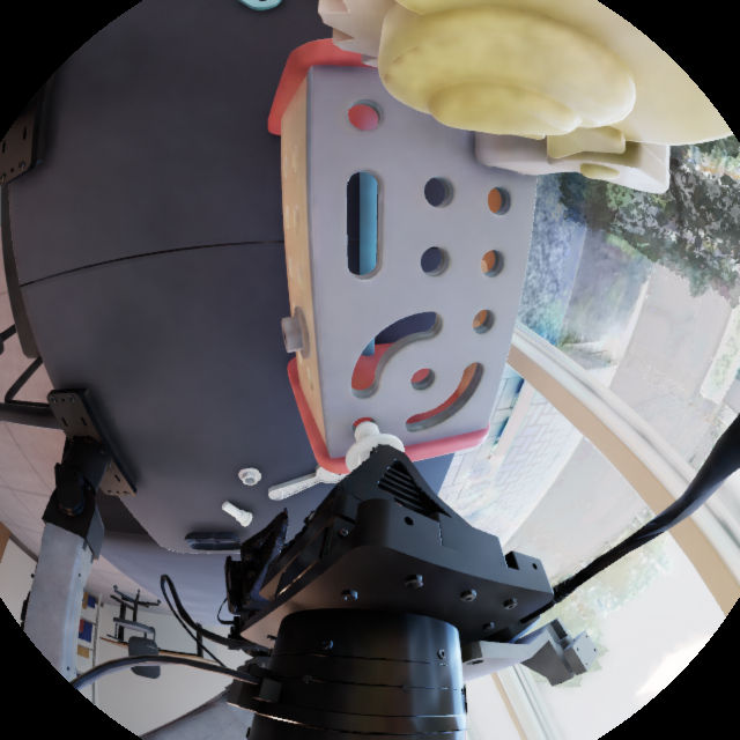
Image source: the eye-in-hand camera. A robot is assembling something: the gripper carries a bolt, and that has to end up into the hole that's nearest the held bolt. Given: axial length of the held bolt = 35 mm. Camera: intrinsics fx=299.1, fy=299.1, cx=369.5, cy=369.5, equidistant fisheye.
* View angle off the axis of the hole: 45 deg
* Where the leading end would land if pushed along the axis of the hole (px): [365, 428]

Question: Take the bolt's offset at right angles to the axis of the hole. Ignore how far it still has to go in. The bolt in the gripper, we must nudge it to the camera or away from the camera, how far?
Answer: To the camera, 2 mm.

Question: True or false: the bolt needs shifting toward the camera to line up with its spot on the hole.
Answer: True
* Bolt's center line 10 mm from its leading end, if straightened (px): [369, 440]
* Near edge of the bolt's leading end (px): [362, 421]
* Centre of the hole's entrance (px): [364, 426]

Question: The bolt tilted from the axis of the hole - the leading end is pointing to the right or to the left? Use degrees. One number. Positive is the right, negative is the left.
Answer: 0

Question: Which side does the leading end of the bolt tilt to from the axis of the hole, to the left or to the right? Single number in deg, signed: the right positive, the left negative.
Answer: 0
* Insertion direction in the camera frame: [-0.25, -0.52, 0.82]
